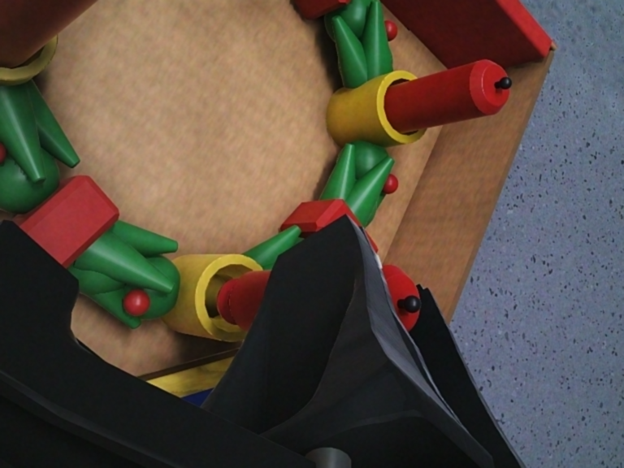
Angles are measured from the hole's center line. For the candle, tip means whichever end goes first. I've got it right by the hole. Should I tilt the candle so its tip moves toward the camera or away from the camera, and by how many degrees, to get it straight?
Tip away from the camera, 3°

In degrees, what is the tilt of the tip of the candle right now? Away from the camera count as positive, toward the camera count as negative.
-3°

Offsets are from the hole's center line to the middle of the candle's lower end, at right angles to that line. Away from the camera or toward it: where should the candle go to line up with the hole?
Away from it

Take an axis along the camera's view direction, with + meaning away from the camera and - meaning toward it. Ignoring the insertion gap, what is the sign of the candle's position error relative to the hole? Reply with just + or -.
-

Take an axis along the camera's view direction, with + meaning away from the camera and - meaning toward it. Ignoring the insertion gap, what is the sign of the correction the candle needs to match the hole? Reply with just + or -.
+

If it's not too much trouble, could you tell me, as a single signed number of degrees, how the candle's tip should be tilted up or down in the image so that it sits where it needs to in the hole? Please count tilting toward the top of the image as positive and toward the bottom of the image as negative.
+3°

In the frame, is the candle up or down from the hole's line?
It's down from the line in the frame.
